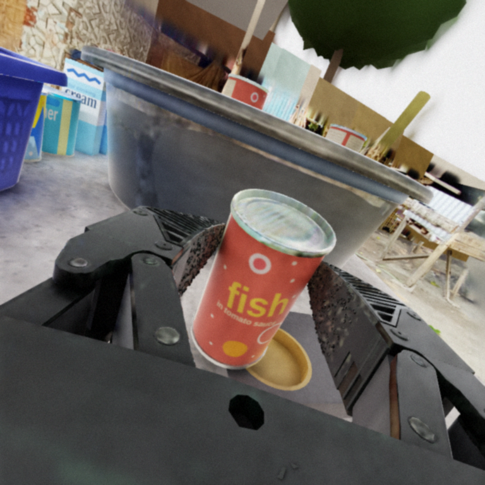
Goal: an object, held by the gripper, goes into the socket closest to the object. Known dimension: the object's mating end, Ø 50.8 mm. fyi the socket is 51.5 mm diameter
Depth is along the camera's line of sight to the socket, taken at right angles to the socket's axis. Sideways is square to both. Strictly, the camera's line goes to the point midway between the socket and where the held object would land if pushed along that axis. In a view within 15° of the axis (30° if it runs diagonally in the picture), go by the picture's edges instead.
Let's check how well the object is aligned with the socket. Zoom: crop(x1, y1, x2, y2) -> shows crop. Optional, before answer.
crop(120, 180, 380, 440)
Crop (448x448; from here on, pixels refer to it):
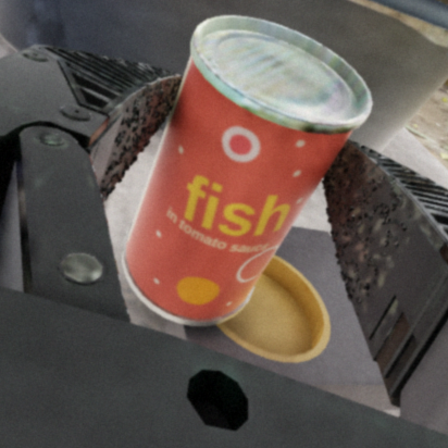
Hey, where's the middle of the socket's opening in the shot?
(262, 294)
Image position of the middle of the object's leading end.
(189, 260)
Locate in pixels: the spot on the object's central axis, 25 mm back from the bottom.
(210, 216)
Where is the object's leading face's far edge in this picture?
(216, 218)
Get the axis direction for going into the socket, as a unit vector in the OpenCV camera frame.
[-0.36, 0.86, 0.36]
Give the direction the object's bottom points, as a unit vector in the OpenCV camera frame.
[-0.31, 0.78, 0.54]
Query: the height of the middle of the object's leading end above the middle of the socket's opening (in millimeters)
6.8
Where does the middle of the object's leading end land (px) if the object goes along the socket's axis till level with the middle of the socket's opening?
(183, 273)
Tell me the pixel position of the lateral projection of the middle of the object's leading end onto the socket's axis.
(269, 282)
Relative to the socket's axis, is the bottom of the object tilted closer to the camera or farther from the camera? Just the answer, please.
farther
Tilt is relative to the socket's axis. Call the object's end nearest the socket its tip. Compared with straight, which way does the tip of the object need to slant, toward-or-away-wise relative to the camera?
Toward the camera
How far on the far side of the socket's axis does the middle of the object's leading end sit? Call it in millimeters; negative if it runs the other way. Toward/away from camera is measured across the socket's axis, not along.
-12.6
